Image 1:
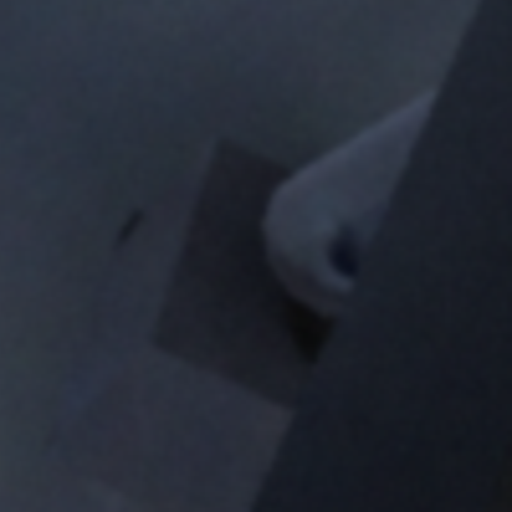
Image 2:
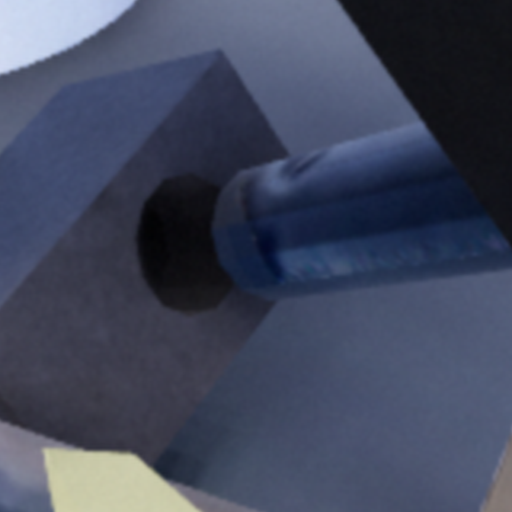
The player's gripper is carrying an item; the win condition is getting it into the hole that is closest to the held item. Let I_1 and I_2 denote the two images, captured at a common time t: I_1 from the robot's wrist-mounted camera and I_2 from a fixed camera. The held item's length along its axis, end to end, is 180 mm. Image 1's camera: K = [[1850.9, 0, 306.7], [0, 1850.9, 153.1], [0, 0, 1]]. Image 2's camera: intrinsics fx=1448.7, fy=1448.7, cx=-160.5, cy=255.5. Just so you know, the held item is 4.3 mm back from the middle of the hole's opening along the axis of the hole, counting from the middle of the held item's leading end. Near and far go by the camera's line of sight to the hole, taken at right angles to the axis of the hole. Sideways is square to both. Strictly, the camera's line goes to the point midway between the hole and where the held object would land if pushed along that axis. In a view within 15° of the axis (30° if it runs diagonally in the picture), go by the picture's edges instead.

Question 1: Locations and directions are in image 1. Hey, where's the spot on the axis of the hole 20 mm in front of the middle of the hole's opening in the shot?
(466, 224)

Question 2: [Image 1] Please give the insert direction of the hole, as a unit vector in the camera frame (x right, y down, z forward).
[-0.46, 0.48, 0.75]

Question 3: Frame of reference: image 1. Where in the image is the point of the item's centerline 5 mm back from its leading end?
(358, 227)

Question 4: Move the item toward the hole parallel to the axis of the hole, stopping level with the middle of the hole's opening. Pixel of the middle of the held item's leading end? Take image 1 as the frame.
(308, 262)

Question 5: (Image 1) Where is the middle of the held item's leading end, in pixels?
(330, 242)

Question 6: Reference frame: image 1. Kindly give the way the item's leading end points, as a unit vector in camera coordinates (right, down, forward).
[-0.50, 0.31, 0.81]

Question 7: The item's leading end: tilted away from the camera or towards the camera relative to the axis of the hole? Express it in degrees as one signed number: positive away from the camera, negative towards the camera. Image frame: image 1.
6.0

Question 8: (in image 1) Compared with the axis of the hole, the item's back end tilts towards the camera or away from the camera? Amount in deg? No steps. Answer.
Towards, 6.0 degrees

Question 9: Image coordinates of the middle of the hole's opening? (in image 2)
(190, 244)

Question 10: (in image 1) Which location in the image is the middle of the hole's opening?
(354, 321)

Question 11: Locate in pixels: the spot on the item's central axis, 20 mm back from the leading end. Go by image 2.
(405, 205)

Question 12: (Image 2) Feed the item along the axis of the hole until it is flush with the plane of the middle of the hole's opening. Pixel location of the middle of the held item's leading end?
(238, 235)

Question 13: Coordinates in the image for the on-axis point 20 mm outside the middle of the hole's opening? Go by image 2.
(345, 232)

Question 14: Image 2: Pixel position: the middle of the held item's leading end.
(269, 232)
